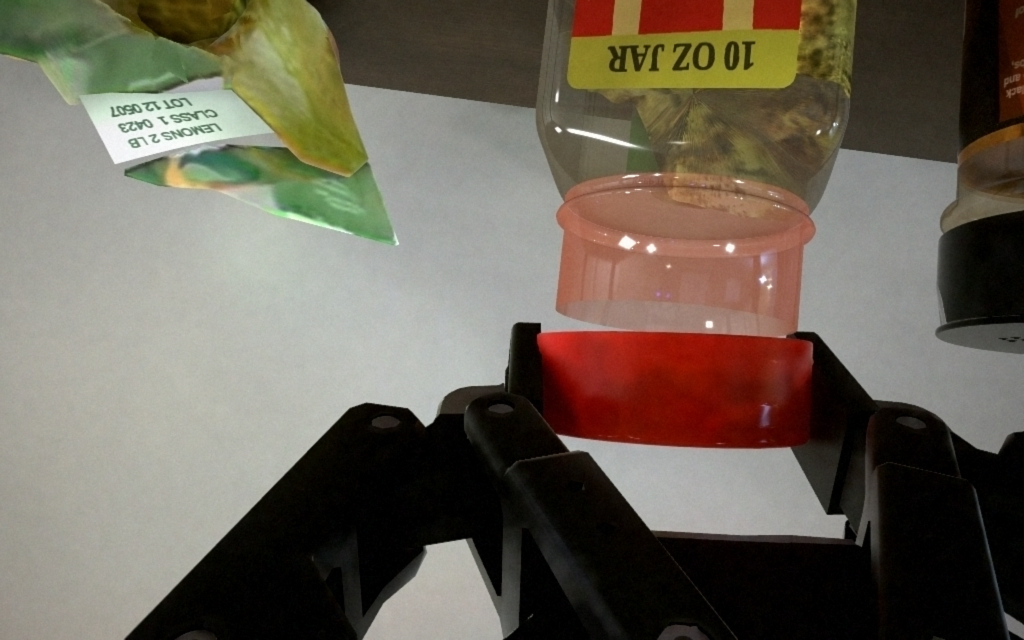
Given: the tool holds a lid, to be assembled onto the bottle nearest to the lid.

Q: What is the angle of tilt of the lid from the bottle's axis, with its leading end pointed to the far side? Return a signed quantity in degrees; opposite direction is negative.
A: -4.1

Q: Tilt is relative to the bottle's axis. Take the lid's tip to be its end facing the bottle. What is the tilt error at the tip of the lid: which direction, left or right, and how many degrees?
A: Left, 3.6°

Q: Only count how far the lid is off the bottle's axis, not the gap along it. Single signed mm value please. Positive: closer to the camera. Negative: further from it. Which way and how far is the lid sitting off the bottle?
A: -3

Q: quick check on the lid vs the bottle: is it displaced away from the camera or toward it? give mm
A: away from the camera, 3 mm

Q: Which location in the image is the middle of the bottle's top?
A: [680, 232]

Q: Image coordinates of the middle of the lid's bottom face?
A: [669, 338]

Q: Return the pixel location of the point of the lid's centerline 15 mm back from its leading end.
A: [667, 411]

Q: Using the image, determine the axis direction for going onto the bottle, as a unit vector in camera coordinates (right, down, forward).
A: [0.11, -0.99, 0.12]

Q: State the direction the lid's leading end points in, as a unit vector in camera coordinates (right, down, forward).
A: [0.04, -1.00, 0.06]

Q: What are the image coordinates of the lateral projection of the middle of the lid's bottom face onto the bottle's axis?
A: [670, 337]

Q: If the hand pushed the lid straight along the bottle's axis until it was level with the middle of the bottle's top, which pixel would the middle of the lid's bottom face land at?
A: [679, 235]
